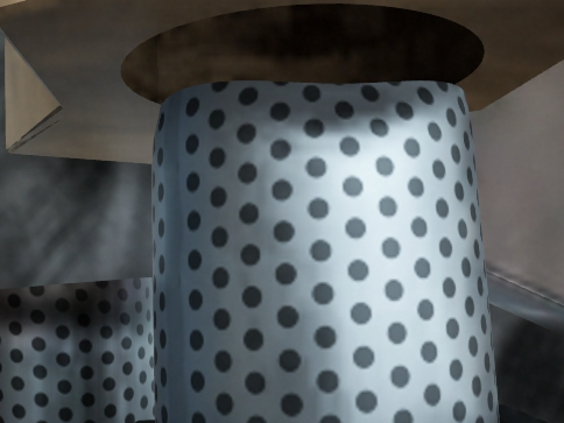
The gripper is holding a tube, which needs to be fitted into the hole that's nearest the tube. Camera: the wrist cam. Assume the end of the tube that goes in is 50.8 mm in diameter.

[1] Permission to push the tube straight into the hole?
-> Not yet. Shift the tube 0.9 mm to the left and 6.8 mm toward the viewer. Then slide it straight in.
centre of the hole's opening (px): (301, 76)
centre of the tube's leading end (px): (308, 116)
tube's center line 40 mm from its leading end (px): (322, 369)
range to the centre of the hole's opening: 10.3 cm
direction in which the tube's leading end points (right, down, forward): [-0.05, -0.99, 0.11]
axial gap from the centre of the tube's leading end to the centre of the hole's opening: 4.6 mm
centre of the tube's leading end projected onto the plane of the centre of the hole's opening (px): (307, 88)
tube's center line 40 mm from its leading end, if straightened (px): (320, 368)
